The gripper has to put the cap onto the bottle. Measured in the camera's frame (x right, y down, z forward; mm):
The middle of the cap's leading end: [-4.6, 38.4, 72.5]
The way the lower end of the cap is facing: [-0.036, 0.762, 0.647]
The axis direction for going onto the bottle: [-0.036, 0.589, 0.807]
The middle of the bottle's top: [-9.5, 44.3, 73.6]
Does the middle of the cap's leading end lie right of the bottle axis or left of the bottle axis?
Right
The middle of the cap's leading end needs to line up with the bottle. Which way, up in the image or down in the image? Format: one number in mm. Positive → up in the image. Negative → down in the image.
-4
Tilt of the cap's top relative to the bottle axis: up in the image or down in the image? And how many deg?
14° up
